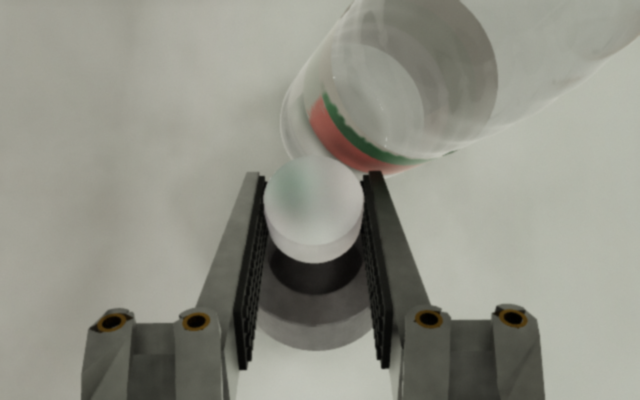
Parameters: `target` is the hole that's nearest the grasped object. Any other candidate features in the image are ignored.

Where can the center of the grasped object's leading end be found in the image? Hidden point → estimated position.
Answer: [314, 220]

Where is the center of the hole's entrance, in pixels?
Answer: [315, 251]

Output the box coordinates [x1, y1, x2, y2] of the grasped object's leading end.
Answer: [268, 179, 360, 264]

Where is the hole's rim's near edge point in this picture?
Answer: [317, 294]

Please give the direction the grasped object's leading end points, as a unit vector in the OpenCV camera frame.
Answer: [0.00, 0.42, 0.91]

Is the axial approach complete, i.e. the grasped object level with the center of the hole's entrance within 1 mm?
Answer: No

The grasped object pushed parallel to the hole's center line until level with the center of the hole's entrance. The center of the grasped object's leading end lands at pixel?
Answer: [315, 246]

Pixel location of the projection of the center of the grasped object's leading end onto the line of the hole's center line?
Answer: [314, 224]

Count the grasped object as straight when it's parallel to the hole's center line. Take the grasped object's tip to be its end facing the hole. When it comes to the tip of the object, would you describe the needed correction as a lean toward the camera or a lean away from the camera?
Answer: Toward

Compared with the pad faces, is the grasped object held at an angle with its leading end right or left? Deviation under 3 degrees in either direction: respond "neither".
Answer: neither

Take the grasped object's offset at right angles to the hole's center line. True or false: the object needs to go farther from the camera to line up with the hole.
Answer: False
